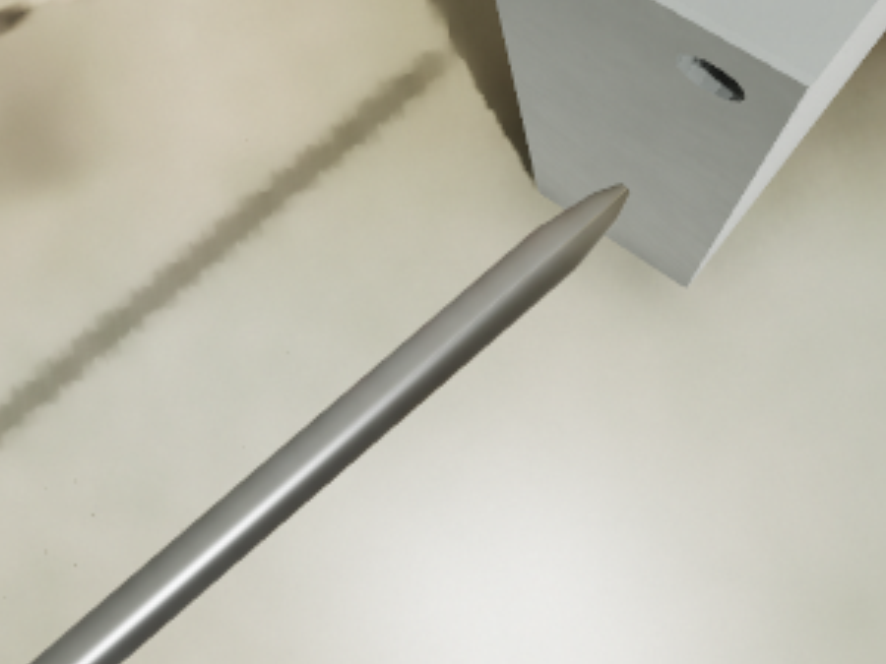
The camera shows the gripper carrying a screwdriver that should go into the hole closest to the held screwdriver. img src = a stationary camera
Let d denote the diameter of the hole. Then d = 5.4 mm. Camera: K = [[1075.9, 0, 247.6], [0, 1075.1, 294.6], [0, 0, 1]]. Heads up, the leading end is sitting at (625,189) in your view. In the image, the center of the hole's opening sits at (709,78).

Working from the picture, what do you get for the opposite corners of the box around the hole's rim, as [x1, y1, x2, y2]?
[674, 54, 745, 101]
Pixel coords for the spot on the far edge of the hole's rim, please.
(702,88)
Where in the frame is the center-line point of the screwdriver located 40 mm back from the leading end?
(184,567)
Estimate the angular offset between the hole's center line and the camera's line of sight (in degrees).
72°
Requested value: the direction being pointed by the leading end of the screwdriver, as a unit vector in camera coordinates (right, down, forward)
[0.76, -0.65, 0.01]
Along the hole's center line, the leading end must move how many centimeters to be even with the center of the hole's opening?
0.9 cm
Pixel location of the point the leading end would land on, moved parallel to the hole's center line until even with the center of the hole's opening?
(709,77)
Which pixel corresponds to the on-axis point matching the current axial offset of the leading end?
(625,189)
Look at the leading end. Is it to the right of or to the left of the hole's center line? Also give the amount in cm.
0.0 cm
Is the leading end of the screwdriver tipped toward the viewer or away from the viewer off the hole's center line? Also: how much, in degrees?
away, 8°
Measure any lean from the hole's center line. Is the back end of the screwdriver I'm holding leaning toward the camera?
Yes.
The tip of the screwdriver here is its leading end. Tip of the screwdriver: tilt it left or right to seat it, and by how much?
Left by 12°
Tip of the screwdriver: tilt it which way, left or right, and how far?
12° to the left
